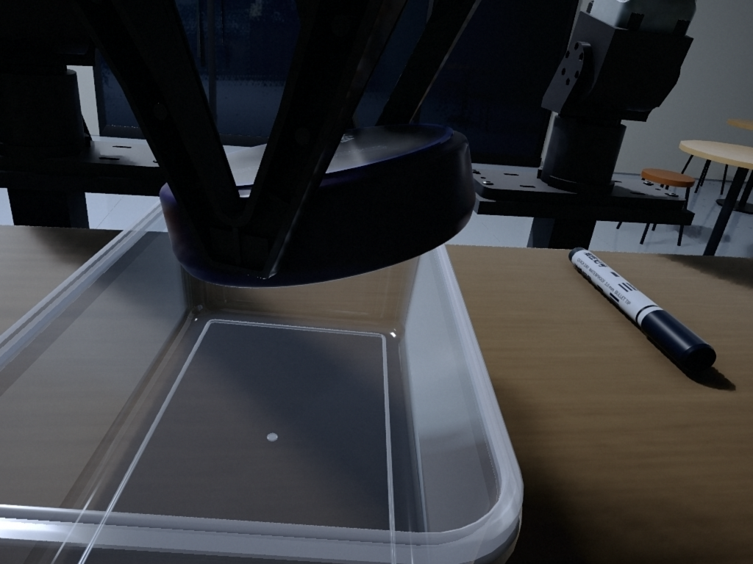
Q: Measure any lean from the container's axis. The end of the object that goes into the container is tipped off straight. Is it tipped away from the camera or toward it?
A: toward
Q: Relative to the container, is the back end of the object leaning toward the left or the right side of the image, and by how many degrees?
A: Toward the left side, 14 degrees
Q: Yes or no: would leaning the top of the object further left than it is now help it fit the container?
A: no
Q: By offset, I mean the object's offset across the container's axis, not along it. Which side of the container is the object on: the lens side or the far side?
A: the lens side
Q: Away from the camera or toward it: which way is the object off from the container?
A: toward
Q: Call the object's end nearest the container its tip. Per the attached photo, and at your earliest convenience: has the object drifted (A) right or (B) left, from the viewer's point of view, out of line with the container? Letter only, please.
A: A
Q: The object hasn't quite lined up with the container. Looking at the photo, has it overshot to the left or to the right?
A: It has overshot to the right.
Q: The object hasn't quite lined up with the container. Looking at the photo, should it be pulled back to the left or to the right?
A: It should be pulled back to the left.
